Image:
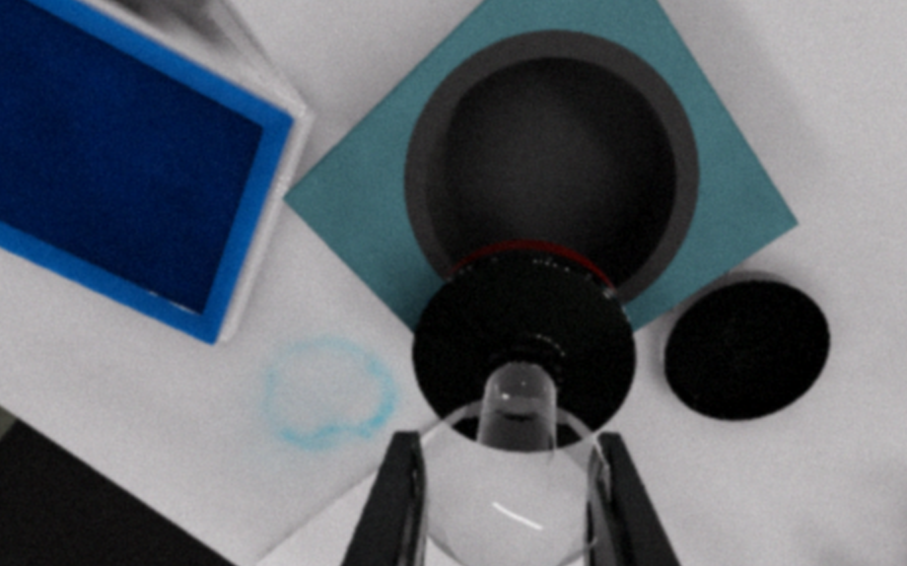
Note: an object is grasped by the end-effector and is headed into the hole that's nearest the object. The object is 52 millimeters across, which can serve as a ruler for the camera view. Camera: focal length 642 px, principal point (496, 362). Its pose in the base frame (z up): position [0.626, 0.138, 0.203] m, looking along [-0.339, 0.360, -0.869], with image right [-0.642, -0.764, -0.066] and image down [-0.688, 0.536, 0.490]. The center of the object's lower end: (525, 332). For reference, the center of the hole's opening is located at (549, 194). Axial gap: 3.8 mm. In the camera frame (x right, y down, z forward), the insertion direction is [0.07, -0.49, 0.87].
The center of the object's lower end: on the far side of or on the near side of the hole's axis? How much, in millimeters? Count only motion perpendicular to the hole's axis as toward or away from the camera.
Far side, 34 mm
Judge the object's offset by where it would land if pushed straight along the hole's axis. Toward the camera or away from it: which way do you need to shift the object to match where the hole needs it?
Toward
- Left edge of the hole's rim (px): (425, 192)
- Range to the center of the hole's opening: 15.4 cm
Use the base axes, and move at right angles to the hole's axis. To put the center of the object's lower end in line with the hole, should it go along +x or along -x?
+x
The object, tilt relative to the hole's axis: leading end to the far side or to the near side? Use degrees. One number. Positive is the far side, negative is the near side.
-1
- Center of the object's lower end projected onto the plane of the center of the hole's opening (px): (525, 326)
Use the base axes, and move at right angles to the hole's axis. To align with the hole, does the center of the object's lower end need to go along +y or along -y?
-y
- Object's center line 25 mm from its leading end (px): (520, 385)
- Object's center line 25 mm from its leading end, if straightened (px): (522, 383)
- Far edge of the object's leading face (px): (523, 413)
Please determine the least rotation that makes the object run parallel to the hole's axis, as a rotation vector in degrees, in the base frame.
[1, 0, 0]
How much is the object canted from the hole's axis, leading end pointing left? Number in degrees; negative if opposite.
-1
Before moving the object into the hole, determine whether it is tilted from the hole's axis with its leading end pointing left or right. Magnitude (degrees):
Right, 1°
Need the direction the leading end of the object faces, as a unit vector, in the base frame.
[0.00, -0.02, -1.00]
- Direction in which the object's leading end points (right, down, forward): [0.08, -0.50, 0.86]
